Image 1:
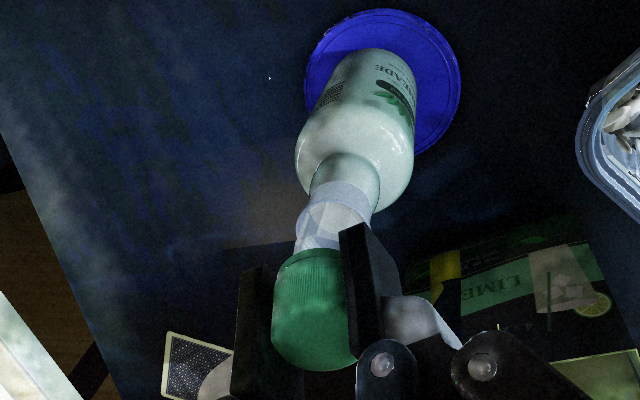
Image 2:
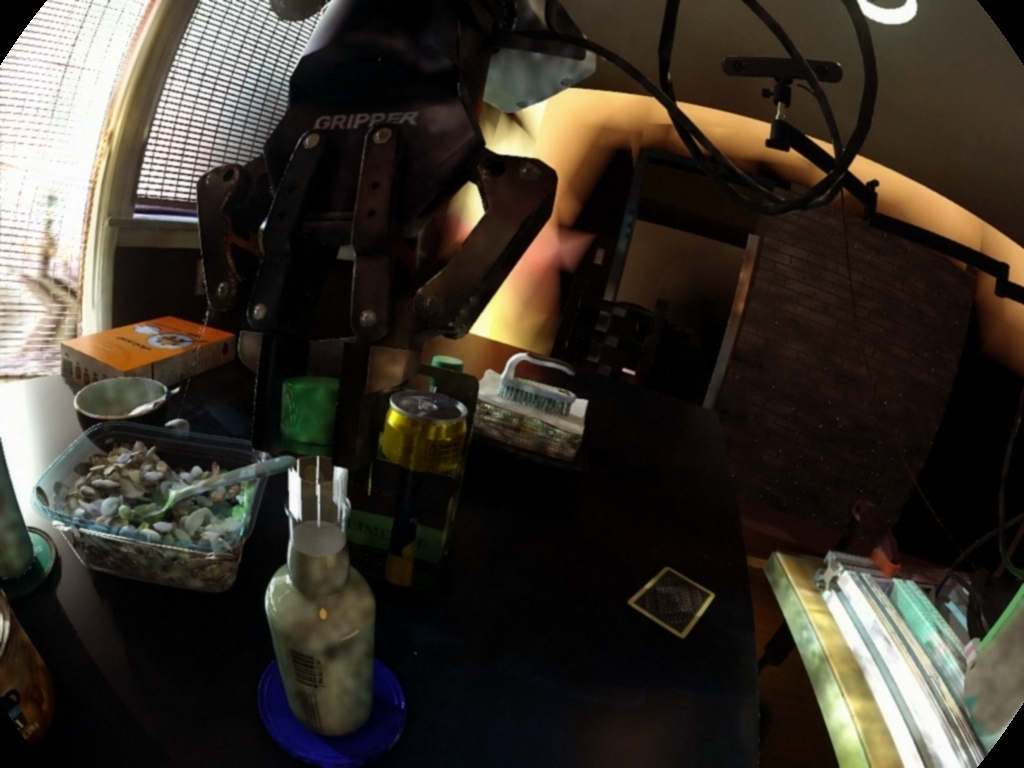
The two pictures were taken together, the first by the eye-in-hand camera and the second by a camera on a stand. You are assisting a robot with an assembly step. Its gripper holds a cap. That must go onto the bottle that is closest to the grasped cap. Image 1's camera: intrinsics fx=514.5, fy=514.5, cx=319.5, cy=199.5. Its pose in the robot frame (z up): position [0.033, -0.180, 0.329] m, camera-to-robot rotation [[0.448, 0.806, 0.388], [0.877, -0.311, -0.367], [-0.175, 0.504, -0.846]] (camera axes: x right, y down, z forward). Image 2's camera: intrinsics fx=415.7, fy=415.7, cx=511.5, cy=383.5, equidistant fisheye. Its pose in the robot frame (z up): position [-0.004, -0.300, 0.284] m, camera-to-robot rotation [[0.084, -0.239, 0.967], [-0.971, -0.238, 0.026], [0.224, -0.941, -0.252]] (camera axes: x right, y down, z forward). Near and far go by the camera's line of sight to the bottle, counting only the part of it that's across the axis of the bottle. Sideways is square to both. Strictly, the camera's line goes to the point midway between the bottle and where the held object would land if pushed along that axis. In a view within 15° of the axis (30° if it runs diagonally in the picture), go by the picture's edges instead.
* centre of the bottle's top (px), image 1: (324, 261)
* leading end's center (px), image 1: (321, 281)
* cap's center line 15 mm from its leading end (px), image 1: (321, 322)
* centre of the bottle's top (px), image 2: (318, 469)
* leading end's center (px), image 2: (318, 444)
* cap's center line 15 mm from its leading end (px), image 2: (319, 400)
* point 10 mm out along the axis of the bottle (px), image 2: (319, 443)
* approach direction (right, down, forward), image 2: [-0.22, 0.94, 0.25]
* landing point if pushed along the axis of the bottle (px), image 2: (317, 468)
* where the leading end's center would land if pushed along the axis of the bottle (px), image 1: (327, 261)
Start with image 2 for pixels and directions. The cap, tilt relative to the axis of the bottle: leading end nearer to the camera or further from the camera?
nearer
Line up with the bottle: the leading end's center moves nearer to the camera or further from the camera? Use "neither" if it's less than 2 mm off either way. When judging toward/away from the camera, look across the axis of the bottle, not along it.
neither
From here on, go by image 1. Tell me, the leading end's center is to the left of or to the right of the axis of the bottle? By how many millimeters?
0.6 mm right
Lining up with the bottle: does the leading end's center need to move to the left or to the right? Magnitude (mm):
0.6 mm left
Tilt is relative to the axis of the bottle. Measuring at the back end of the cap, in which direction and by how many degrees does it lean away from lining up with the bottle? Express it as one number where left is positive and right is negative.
-10°
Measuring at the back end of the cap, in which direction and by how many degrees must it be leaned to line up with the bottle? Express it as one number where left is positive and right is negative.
+10°
